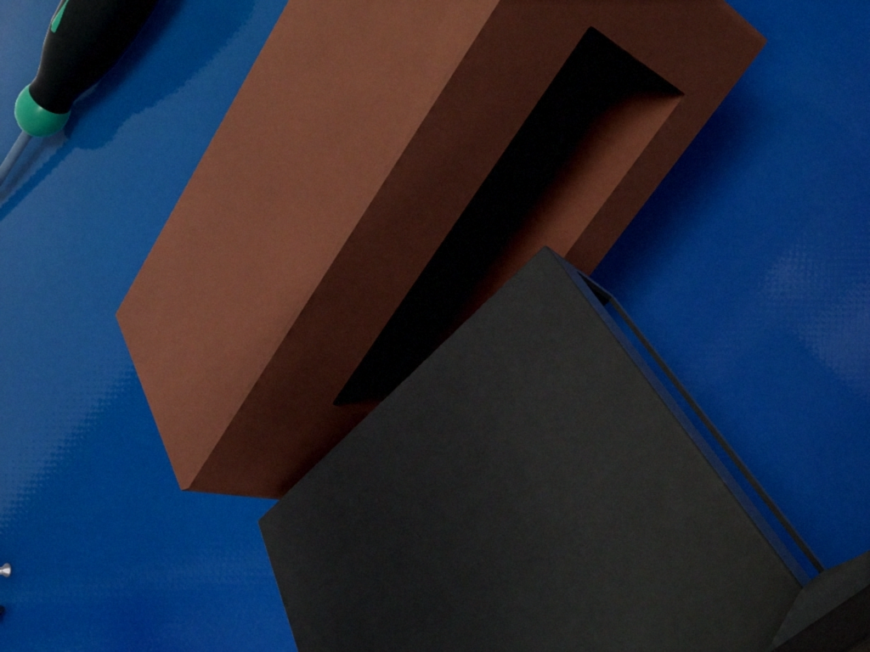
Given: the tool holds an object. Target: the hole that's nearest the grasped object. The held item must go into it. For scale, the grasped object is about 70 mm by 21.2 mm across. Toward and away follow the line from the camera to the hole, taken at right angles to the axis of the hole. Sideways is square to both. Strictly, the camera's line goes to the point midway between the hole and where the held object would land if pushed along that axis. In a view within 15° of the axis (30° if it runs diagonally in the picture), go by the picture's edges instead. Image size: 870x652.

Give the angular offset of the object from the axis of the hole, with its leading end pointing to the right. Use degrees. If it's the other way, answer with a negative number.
6

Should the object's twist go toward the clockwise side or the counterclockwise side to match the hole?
counterclockwise

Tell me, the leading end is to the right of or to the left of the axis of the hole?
Left

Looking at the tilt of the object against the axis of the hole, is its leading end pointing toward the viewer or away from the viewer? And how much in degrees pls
1° toward

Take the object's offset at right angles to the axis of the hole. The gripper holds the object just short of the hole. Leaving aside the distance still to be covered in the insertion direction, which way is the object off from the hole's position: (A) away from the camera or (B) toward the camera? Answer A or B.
A

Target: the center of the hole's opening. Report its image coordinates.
(504, 252)

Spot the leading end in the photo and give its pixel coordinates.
(431, 408)

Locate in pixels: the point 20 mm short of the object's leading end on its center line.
(478, 500)

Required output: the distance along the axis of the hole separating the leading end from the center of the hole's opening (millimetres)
10.1

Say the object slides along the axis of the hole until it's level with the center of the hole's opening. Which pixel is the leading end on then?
(405, 371)

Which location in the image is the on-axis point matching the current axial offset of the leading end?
(535, 286)
